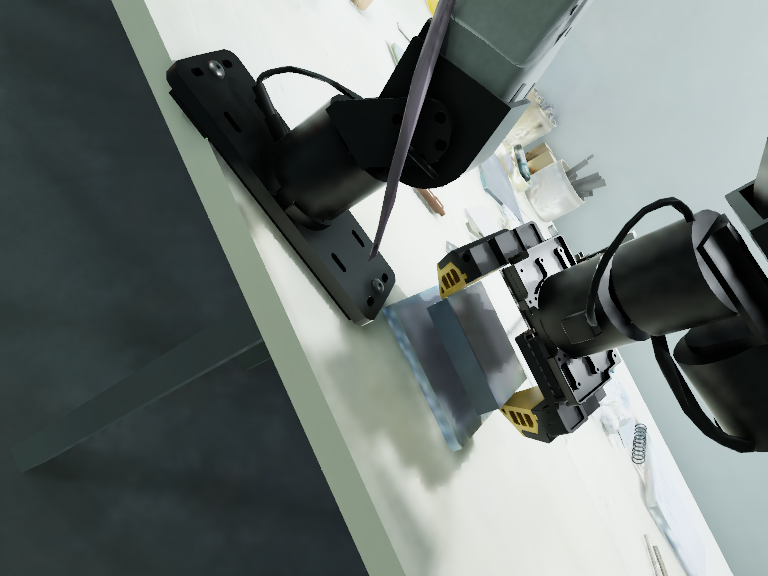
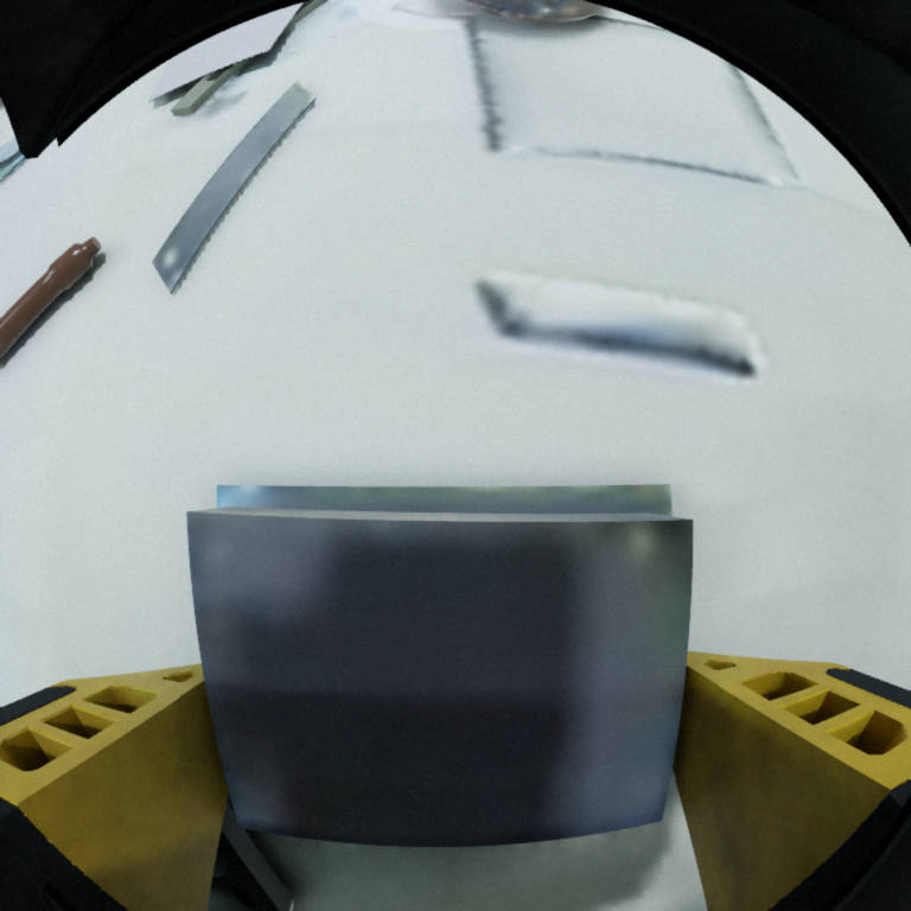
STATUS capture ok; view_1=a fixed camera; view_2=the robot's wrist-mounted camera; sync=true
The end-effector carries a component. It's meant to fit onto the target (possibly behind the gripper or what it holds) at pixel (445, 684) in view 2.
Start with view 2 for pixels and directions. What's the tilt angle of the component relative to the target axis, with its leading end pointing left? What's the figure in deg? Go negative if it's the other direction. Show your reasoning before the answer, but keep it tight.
Leading end at (444, 667)
10 mm back along its center line: (444, 687)
If it were straight, that would be at (443, 683)
The difference has a component of 0.7 px right
At about 5.2 px/mm, that's 0.7 / 5.2 = 0.1 mm
Its tail end leans asin(0.1 / 10) = 1° that way, so its leading end points left
Answer: 1
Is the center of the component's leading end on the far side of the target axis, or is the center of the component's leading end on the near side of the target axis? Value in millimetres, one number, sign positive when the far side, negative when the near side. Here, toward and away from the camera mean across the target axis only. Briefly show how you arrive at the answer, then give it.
View 2: leading end at (444, 667), target at (445, 684)
View 1: leading end at (469, 348), target at (450, 357)
Let g be the gap along the axis, d the offset away from view 2's camera, and s the offset to the right in view 2
s ≈ -0.4 mm
In view 2 it looks -3.5 mm out along the axis: 0.35 g + 0.94 d = -3.5
In view 1 it looks 17.1 mm out along the axis: 0.9 g - 0.44 d + 0.03 s = 17.1
Solving: g = 14.5 mm, d = -9.1 mm
Answer: -9.1
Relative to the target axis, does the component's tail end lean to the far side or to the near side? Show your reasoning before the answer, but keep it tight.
If it were straight, the component would be seen about 19° from end-on
It's seen about 23° from end-on
Its tail end leans 23 - 19 = 4° to the far side, so its leading end points to the near side
Answer: far side
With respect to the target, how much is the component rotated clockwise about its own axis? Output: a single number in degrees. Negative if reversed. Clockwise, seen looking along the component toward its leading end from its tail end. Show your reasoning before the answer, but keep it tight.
Across its leading end, its midline runs from (242, 657) to (646, 653)
Matched to the target, that would run from (242, 658) to (646, 652)
So it's rolled about 0°
Answer: 0
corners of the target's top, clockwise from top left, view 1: (390, 303), (441, 282), (501, 403), (461, 449)
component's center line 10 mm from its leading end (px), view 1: (479, 344)
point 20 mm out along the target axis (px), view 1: (471, 348)
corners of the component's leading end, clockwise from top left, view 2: (232, 506), (652, 503), (631, 775), (261, 779)
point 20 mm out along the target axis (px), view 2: (445, 716)
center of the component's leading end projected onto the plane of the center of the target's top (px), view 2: (444, 649)
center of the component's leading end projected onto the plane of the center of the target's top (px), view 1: (454, 354)
